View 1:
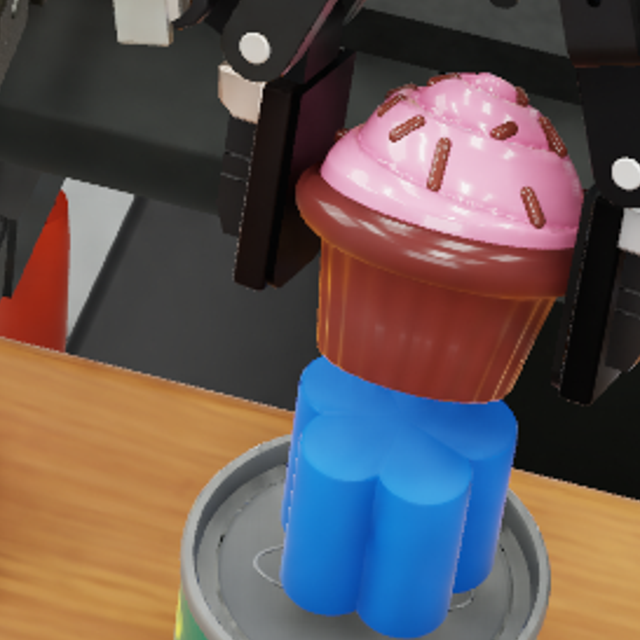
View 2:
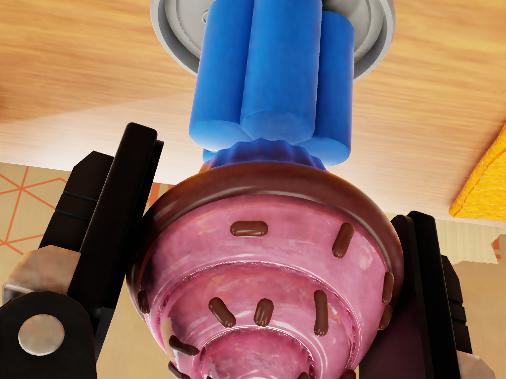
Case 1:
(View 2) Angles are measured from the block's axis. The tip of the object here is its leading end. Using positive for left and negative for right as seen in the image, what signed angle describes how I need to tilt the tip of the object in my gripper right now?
-4°
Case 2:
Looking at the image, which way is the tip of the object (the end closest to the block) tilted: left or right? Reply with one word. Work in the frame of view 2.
left
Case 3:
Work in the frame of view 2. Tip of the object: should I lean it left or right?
Right.
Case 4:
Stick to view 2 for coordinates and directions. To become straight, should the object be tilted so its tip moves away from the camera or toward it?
It should be tilted so its tip moves toward the camera.
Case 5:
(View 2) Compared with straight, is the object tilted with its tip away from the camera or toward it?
It's tilted with its tip away from the camera.
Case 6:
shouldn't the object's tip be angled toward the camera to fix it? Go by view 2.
yes
